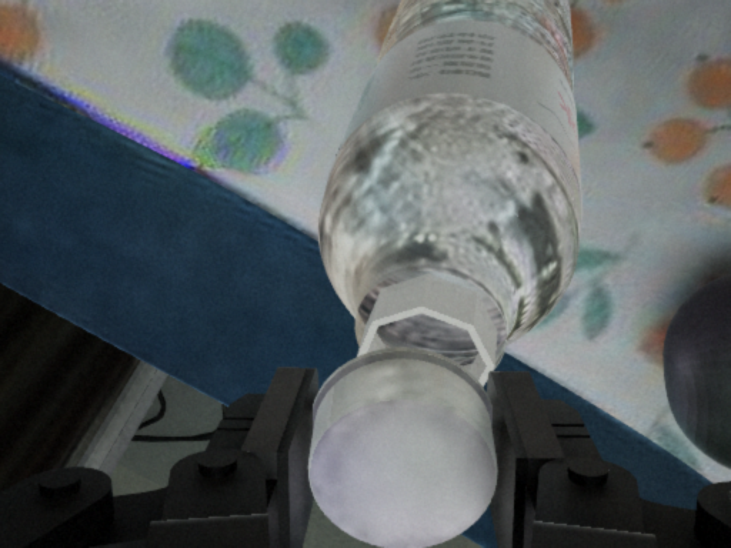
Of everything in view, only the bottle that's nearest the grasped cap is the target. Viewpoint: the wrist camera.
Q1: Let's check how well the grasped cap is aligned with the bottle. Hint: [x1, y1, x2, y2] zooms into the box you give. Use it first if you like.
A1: [230, 188, 590, 548]
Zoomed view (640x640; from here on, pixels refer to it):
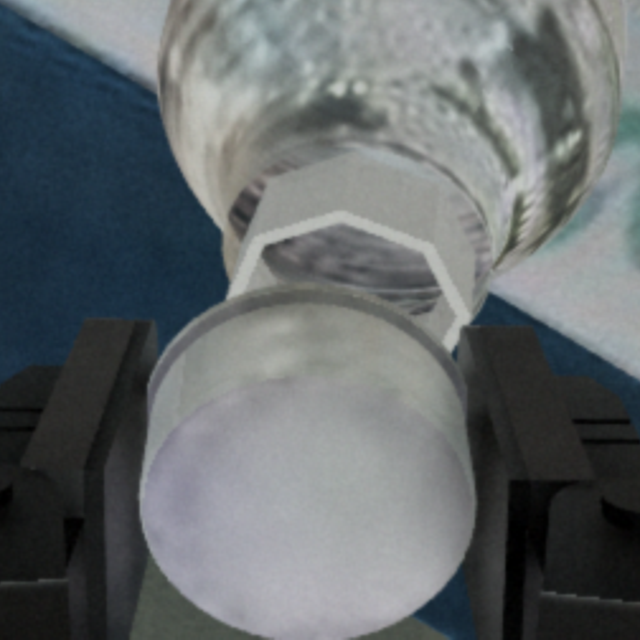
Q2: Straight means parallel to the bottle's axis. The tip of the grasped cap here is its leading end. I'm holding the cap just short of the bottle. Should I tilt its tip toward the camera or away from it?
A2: Toward the camera.
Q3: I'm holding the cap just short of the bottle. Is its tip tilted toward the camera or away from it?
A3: Away from the camera.
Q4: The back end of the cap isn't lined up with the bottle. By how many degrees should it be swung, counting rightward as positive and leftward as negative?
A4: -6.0°
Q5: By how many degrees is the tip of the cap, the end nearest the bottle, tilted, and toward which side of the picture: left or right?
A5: 6.0° to the left
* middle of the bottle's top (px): (345, 311)
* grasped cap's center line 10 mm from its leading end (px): (306, 488)
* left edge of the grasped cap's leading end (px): (144, 401)
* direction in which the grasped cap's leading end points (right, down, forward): [0.04, -0.42, 0.90]
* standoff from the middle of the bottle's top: 17.4 mm
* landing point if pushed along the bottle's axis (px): (328, 309)
